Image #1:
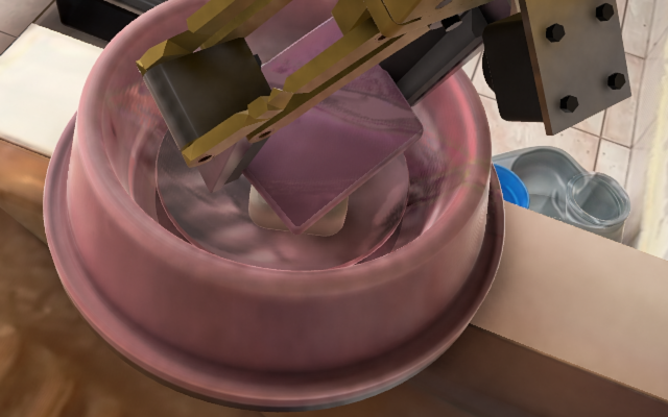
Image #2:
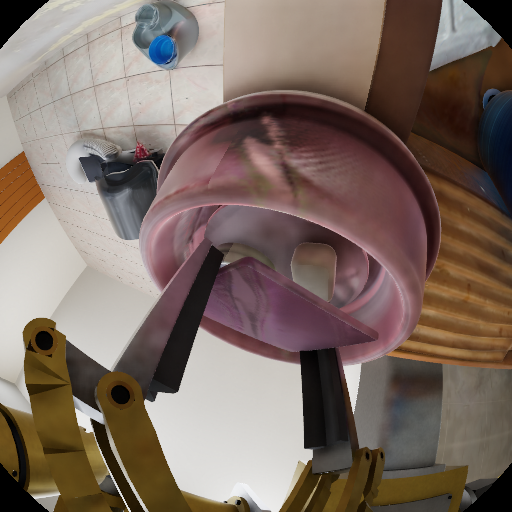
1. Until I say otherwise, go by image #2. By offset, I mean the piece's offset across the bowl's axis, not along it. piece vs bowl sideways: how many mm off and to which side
1.6 mm, right
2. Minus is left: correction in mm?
-1.6 mm
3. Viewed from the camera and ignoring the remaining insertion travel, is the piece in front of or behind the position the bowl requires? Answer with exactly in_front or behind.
in_front
